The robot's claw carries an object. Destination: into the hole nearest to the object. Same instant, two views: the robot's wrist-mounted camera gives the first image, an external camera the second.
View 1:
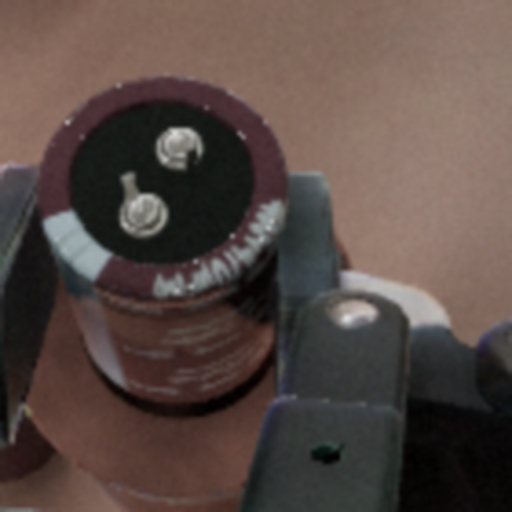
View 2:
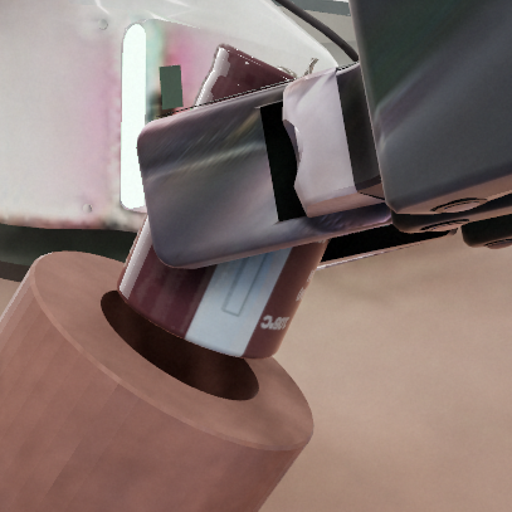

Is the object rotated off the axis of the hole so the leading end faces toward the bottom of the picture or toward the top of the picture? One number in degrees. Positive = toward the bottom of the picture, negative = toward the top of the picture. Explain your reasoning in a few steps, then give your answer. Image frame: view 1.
Leading end at (179, 312)
30 mm back along its center line: (168, 231)
If it were straight, that would be at (170, 267)
The difference has a component of 36.5 px toward the top of the picture
At about 7.4 px/mm, that's 36.5 / 7.4 = 4.9 mm
Its rear end leans asin(4.9 / 30) = 9° that way, so its leading end points toward the bottom of the picture
Answer: 9
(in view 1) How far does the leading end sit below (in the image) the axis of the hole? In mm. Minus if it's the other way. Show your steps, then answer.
Leading end at (179, 312), hole at (181, 318)
Gap along the axis ≈ 5.1 mm
Pushed straight in, it lands at (181, 318)
Its miss has a component of 0.7 px toward the top of the picture
Scale that way ≈ 6.15 px/mm
Offset = 0.7 / 6.15 = 0.1 mm
Answer: -0.1
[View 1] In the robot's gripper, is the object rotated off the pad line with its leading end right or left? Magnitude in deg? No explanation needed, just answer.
0 degrees
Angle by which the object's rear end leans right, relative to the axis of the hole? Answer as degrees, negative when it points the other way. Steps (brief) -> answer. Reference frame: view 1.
Leading end at (179, 312)
30 mm back along its center line: (168, 231)
If it were straight, that would be at (170, 267)
The difference has a component of 2.1 px left
At about 7.72 px/mm, that's 2.1 / 7.72 = 0.3 mm
Its rear end leans asin(0.3 / 30) = 1° that way, so its leading end points right
Answer: -1
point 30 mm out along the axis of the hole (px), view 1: (172, 277)
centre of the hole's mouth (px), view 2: (182, 343)
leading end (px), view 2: (197, 320)
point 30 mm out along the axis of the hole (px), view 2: (274, 205)
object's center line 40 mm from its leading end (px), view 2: (290, 111)
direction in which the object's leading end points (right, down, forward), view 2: [-0.44, 0.88, 0.20]
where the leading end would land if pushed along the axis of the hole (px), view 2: (182, 343)
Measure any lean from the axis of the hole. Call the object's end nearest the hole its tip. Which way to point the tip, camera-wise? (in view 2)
Away from the camera.
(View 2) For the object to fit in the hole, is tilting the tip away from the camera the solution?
Yes
